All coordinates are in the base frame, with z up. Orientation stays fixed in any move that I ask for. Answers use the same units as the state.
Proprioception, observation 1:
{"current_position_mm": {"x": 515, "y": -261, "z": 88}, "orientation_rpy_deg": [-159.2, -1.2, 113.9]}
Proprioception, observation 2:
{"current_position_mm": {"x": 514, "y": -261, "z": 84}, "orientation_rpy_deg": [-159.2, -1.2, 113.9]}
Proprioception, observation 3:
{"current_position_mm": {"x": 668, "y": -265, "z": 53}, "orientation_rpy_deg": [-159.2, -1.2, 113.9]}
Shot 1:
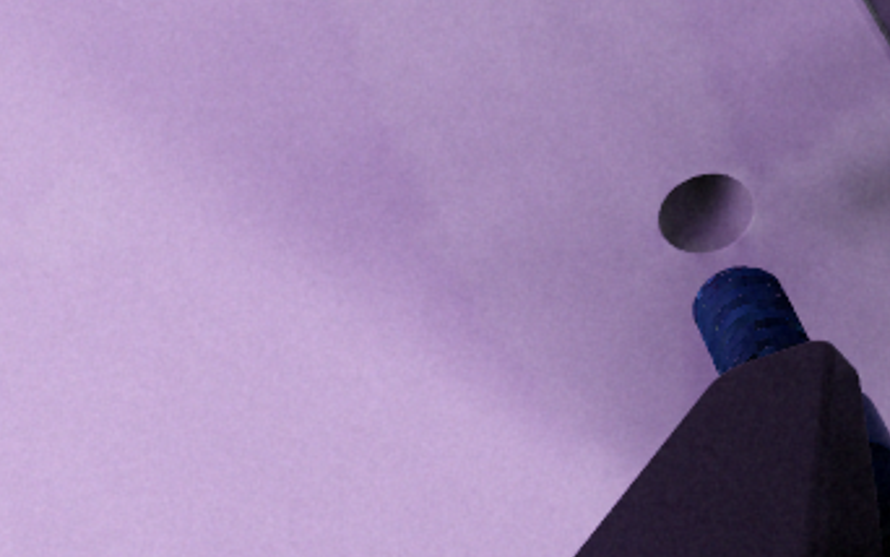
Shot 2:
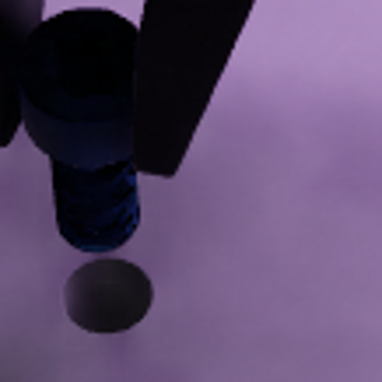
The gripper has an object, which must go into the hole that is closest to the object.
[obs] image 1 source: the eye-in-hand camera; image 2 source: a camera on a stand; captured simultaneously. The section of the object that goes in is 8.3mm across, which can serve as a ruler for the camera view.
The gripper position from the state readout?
{"x": 668, "y": -265, "z": 53}
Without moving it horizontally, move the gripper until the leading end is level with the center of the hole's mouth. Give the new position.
{"x": 668, "y": -265, "z": 40}
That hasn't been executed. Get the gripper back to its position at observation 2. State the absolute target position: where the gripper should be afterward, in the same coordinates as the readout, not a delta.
{"x": 514, "y": -261, "z": 84}
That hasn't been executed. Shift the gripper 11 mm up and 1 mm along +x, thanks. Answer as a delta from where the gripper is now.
{"x": 1, "y": 0, "z": 11}
